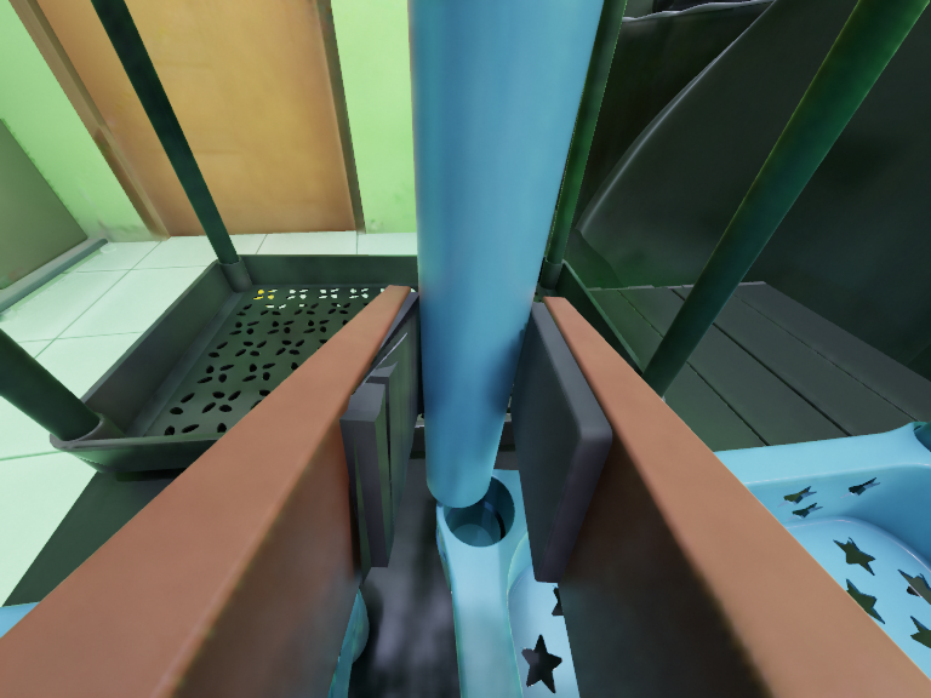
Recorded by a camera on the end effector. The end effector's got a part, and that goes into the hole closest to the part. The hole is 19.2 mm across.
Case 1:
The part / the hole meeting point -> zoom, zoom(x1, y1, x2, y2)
zoom(250, 260, 570, 580)
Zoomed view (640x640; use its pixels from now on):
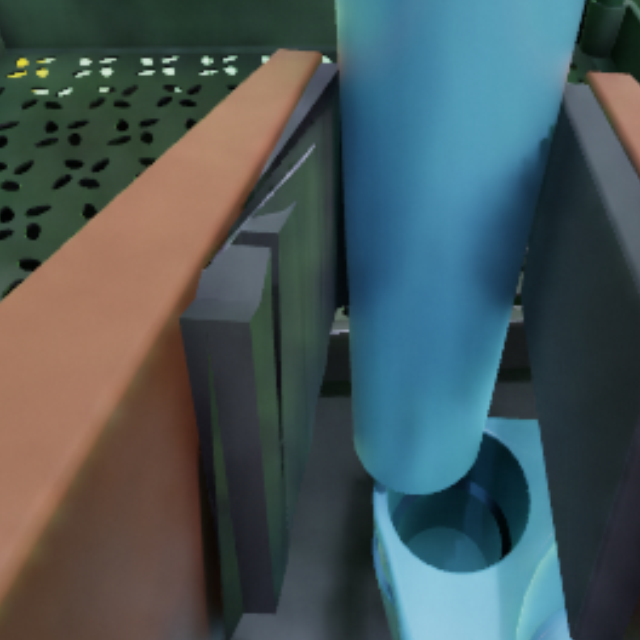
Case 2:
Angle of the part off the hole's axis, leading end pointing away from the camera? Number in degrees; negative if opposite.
-4.6
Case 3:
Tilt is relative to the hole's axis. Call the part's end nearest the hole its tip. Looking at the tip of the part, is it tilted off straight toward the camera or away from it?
Toward
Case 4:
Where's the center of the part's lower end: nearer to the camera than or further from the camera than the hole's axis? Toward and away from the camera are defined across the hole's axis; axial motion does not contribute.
further
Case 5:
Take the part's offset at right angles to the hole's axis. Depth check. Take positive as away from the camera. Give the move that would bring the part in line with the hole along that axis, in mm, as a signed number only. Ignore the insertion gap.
-5.3
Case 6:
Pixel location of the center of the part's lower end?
(416, 436)
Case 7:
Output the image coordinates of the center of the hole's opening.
(458, 492)
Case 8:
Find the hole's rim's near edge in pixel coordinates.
(450, 571)
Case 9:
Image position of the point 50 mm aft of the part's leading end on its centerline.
(445, 139)
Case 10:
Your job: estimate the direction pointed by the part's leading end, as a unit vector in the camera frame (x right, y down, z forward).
[-0.07, 0.79, 0.60]
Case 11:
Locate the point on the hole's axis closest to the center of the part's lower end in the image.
(460, 481)
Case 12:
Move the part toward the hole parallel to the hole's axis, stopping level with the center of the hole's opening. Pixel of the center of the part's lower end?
(415, 447)
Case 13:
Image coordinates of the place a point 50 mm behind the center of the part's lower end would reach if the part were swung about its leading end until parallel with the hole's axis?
(437, 165)
